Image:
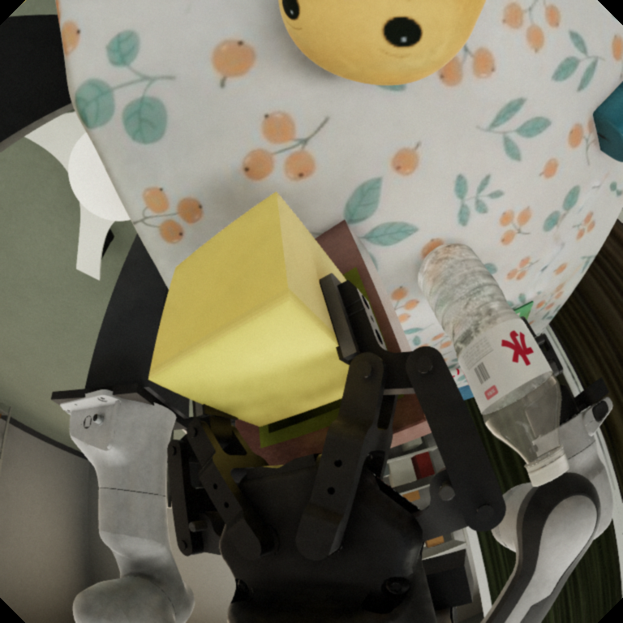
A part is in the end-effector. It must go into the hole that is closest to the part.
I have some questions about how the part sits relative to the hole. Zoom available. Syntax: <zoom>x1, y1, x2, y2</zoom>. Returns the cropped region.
<zoom>140, 150, 490, 500</zoom>
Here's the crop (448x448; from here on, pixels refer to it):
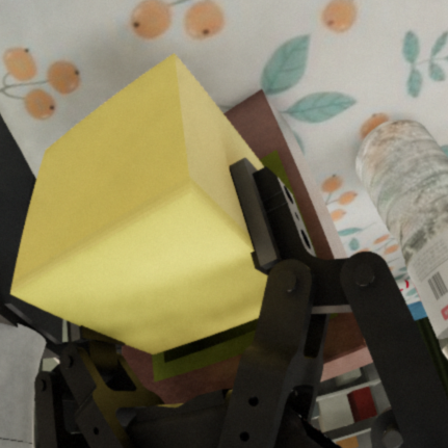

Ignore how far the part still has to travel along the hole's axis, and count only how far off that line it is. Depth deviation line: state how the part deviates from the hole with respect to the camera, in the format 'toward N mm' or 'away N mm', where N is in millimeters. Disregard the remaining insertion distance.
toward 4.8 mm

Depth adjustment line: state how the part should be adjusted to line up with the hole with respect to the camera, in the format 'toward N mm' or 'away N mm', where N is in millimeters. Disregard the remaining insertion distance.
away 4.8 mm

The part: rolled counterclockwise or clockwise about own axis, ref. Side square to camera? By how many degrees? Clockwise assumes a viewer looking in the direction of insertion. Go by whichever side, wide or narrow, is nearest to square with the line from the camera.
36° clockwise

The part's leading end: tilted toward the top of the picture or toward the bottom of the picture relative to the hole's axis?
Down
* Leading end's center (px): (211, 259)
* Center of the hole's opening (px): (217, 264)
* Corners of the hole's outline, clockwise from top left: (152, 235), (267, 168), (313, 305), (164, 363)
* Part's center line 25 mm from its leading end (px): (176, 232)
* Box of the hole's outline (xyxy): [152, 168, 313, 363]
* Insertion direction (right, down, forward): [0.56, 0.45, 0.70]
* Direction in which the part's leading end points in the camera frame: [0.53, 0.51, 0.68]
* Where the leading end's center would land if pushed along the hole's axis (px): (225, 267)
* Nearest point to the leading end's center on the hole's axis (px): (203, 256)
